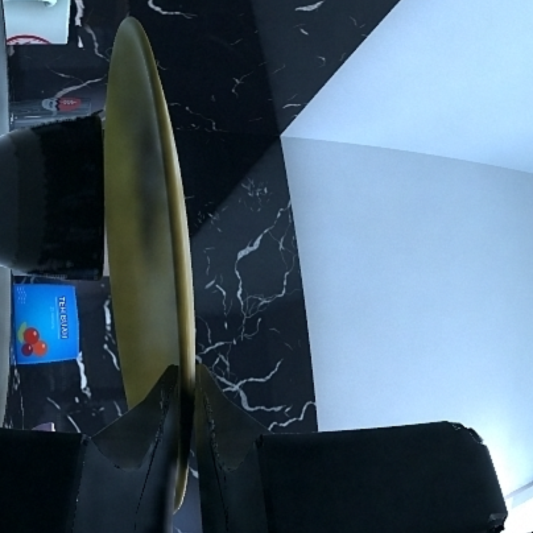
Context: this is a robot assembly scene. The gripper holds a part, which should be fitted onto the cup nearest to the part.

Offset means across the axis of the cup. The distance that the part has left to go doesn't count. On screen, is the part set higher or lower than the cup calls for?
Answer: lower
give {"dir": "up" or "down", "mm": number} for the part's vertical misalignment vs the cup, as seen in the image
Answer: {"dir": "down", "mm": 33.3}
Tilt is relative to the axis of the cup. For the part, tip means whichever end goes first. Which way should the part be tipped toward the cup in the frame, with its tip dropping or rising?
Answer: rising
